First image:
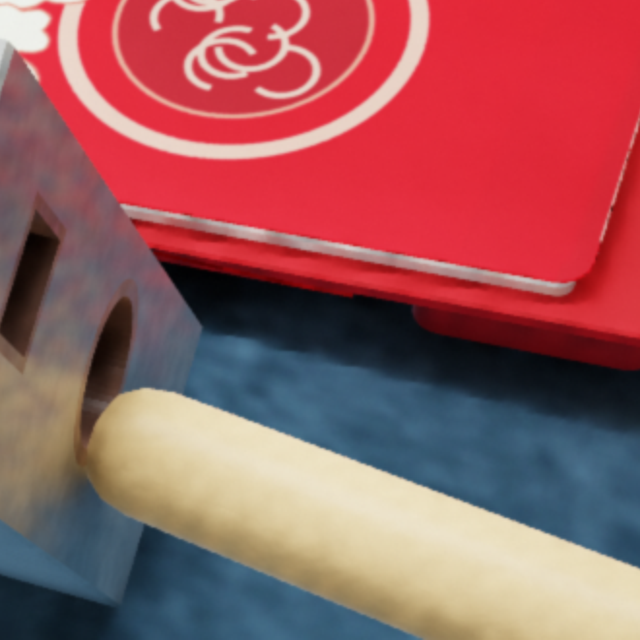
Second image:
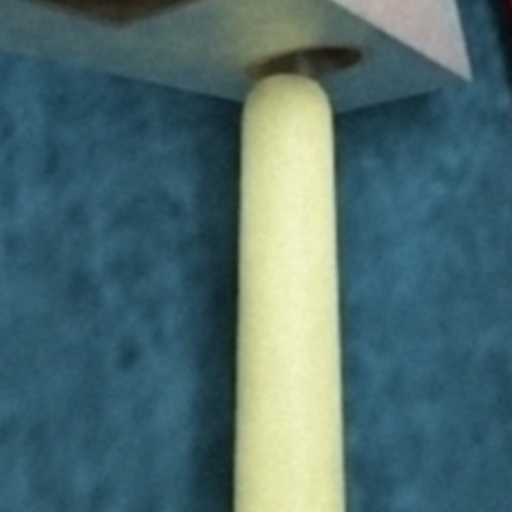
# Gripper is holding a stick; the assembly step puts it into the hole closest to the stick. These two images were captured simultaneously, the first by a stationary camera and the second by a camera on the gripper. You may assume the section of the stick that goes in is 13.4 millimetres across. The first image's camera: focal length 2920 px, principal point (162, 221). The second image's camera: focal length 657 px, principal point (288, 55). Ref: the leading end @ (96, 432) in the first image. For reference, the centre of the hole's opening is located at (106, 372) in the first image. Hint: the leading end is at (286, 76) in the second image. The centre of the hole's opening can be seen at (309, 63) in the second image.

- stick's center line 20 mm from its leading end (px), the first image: (278, 505)
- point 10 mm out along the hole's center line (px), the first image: (202, 397)
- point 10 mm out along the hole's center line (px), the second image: (320, 132)
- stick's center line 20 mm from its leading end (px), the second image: (287, 211)
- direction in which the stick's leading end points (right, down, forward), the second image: [-0.01, -0.96, 0.27]
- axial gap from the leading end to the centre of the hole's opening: 0.1 mm
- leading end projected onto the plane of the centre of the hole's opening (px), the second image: (286, 76)
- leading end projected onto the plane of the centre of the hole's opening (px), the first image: (96, 432)
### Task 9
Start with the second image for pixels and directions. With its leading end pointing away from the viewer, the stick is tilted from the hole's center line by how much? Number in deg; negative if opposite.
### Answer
0
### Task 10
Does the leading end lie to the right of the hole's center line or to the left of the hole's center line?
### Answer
left
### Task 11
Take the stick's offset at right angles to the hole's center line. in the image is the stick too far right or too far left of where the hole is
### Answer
too far left
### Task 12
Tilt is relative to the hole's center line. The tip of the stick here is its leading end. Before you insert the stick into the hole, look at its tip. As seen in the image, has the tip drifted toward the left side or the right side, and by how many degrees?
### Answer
The right side, 7 degrees
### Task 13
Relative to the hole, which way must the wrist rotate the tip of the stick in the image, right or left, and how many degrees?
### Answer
Left, 7 degrees
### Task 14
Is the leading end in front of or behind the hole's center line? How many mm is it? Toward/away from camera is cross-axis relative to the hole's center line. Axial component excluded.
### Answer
behind, 5.5 mm
